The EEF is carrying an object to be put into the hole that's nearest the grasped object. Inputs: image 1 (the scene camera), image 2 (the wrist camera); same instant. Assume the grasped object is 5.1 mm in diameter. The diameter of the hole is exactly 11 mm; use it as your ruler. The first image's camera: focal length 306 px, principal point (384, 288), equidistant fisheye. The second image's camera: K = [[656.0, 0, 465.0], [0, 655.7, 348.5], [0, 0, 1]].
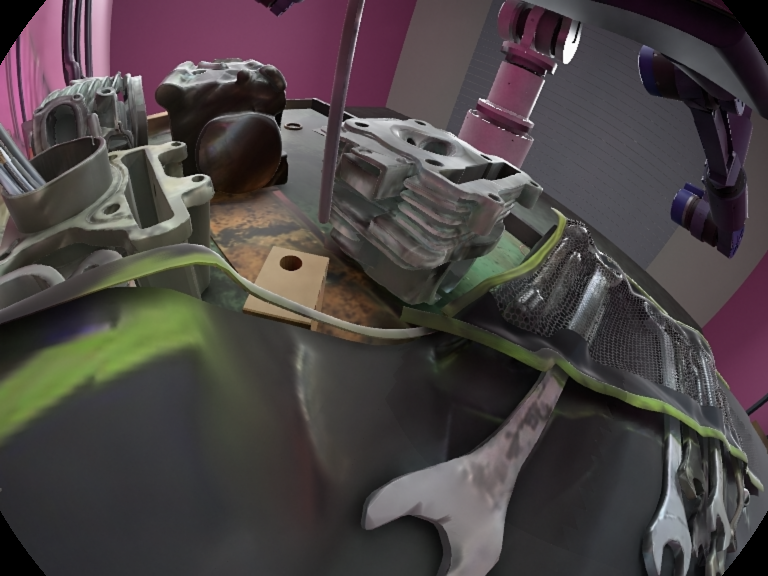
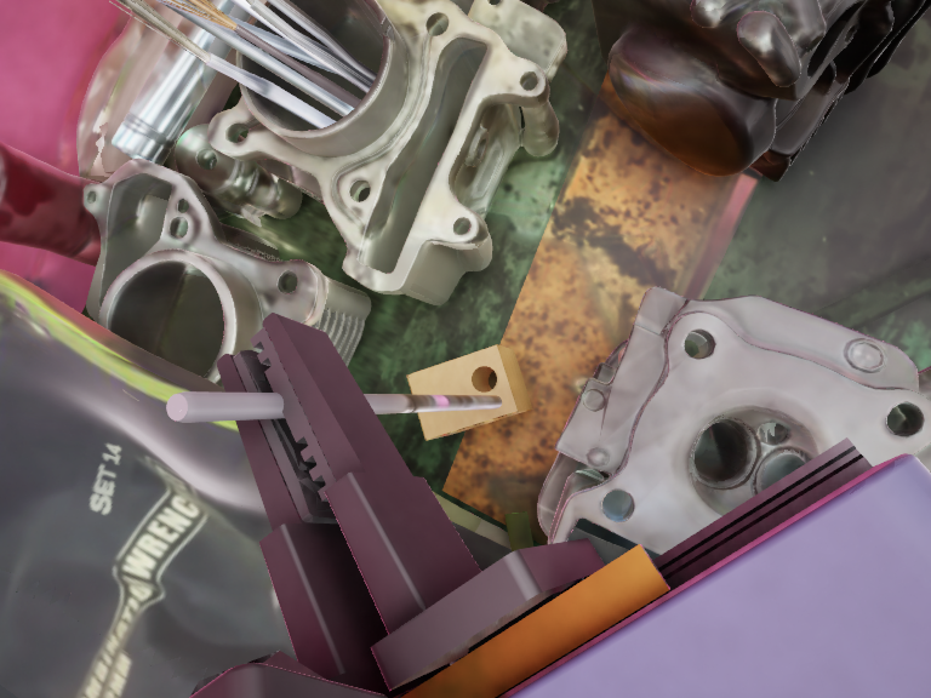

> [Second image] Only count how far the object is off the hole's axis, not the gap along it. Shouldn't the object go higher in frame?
Yes
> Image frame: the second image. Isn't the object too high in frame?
No
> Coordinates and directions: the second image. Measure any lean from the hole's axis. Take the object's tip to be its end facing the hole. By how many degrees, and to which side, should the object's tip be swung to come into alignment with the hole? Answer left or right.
6 degrees, left
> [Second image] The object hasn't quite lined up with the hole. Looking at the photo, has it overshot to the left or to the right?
It has overshot to the right.
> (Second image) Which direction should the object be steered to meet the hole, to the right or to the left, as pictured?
It should be steered to the left.
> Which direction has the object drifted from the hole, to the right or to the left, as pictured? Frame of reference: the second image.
It has drifted to the right.
